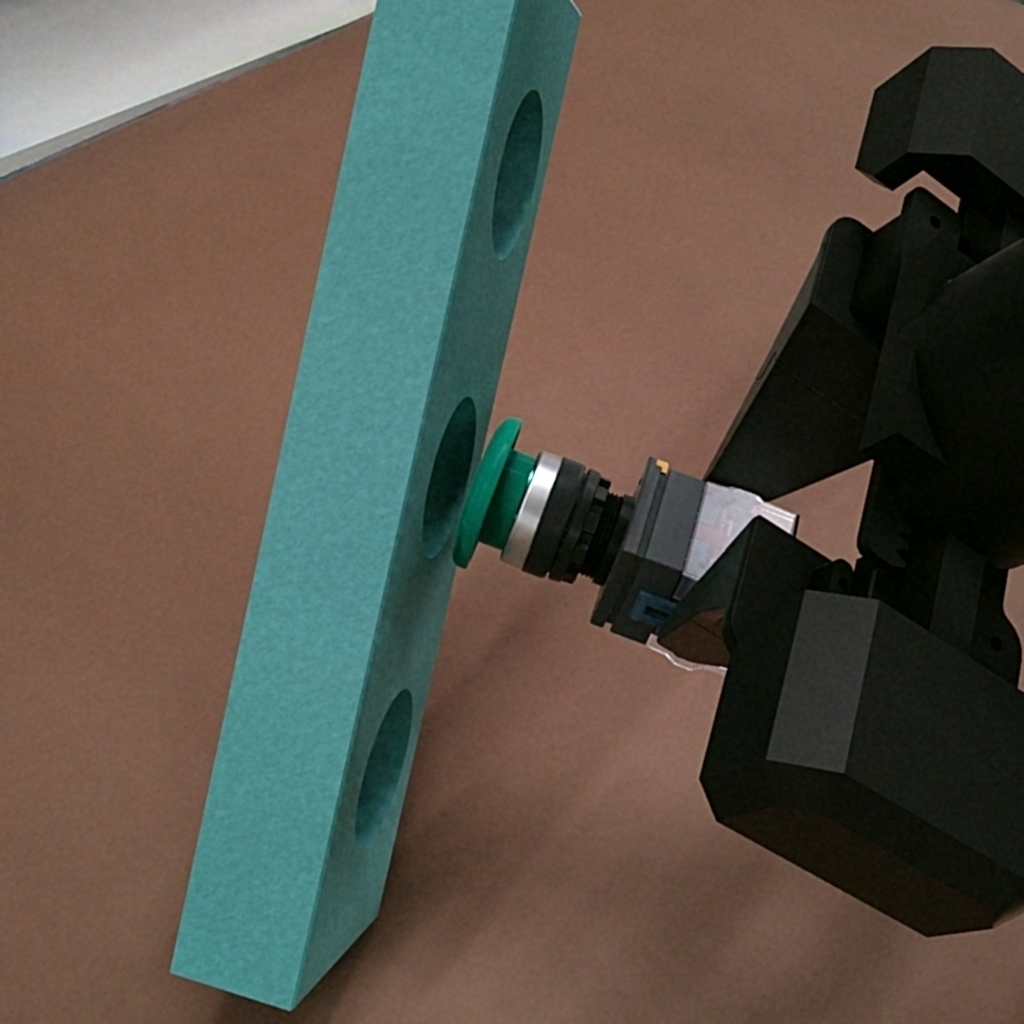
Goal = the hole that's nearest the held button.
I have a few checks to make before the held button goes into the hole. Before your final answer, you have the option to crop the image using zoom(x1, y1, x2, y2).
zoom(360, 230, 820, 690)
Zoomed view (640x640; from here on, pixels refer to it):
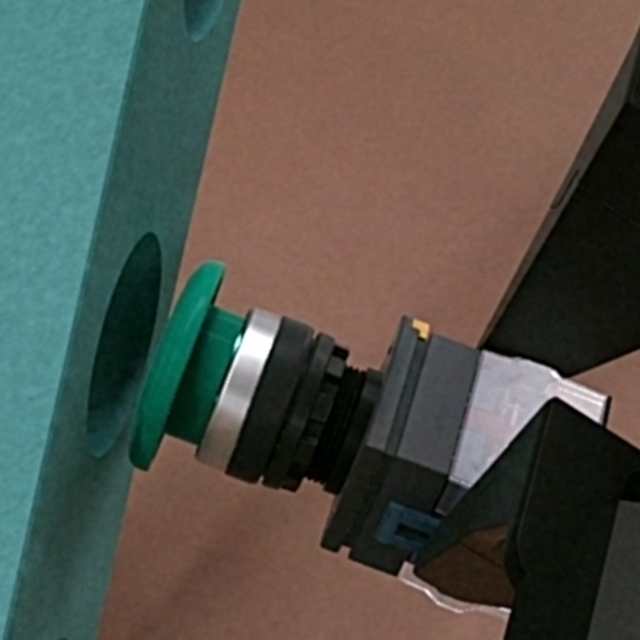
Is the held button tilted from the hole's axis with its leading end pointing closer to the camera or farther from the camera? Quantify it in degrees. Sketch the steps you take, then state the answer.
If it were straight, the held button would be seen about 78° from end-on
It's seen about 88° from end-on
Its tail end leans 88 - 78 = 10° farther from the camera, so its leading end points closer to the camera
So: closer, 10 deg
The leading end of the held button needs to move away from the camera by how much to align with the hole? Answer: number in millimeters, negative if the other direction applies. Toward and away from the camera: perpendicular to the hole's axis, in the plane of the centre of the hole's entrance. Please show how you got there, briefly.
Leading end at (153, 357), hole at (125, 344)
Gap along the axis ≈ 5.2 mm
Pushed straight in, it lands at (125, 350)
Its miss has a component of 1.7 px farther from the camera
Scale that way ≈ 1.26 px/mm
Offset = 1.7 / 1.26 = 1.3 mm
So: -1.3
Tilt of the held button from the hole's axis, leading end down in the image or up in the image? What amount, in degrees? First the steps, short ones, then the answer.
Leading end at (153, 357)
50 mm back along its center line: (420, 457)
If it were straight, that would be at (430, 426)
The difference has a component of 32.7 px down in the image
At about 5.76 px/mm, that's 32.7 / 5.76 = 5.7 mm
Its tail end leans asin(5.7 / 50) = 7° that way, so its leading end points up in the image
So: up, 7 deg
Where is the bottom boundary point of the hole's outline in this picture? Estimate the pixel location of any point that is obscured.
(97, 457)
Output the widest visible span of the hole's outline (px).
231 px
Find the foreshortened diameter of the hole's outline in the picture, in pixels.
51 px
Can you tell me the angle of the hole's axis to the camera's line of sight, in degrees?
77 deg
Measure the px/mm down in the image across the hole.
5.7
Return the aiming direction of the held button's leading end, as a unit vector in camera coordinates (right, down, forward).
[-0.94, -0.35, 0.01]
